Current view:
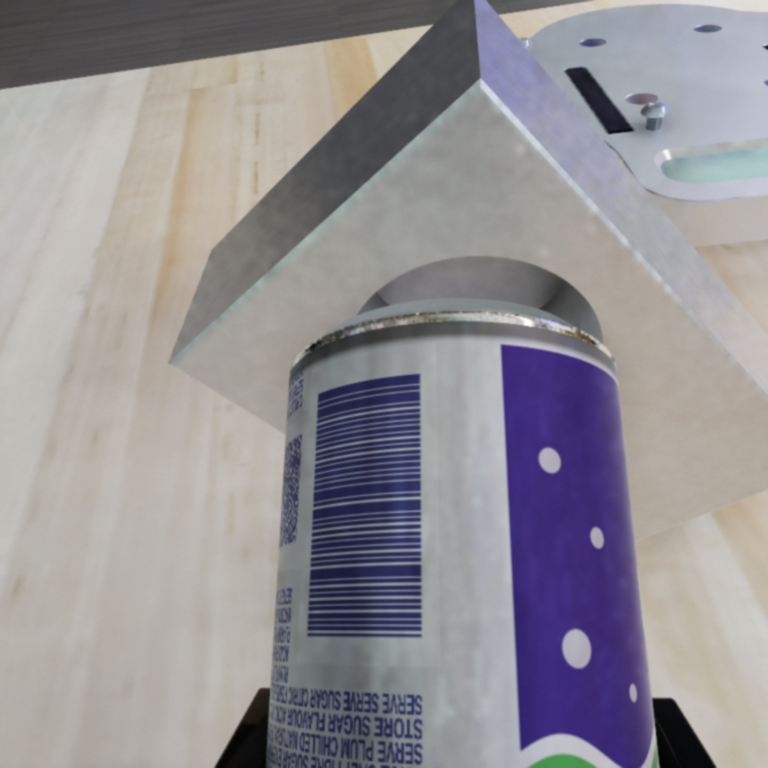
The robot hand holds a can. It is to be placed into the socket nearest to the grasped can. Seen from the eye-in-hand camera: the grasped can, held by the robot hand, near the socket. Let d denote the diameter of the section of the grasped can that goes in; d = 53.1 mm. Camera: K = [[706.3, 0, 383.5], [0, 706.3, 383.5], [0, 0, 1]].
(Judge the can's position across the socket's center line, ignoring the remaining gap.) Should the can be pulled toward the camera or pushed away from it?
pushed
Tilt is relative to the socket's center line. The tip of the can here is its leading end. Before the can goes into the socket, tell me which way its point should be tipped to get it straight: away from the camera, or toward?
Away
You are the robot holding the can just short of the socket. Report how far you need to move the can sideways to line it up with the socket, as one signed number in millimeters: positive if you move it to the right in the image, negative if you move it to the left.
+4 mm
